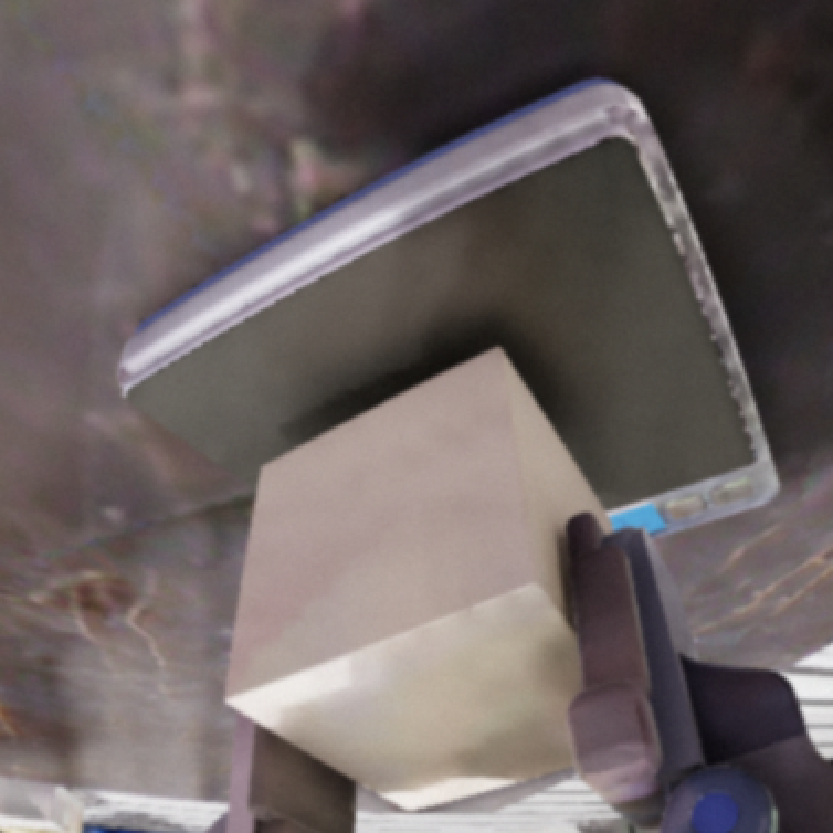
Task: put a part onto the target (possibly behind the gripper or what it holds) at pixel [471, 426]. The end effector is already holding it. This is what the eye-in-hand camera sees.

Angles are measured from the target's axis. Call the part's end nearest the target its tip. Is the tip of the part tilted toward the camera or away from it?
away
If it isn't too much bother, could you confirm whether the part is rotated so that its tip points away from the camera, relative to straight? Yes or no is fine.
Yes
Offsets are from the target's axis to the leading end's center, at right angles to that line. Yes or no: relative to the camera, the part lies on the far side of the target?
Yes
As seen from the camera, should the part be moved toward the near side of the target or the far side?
near
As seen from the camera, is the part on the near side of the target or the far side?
far
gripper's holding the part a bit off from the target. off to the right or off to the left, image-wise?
to the left
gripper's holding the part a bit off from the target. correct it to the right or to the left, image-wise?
to the right
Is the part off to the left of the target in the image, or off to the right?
It's off to the left.
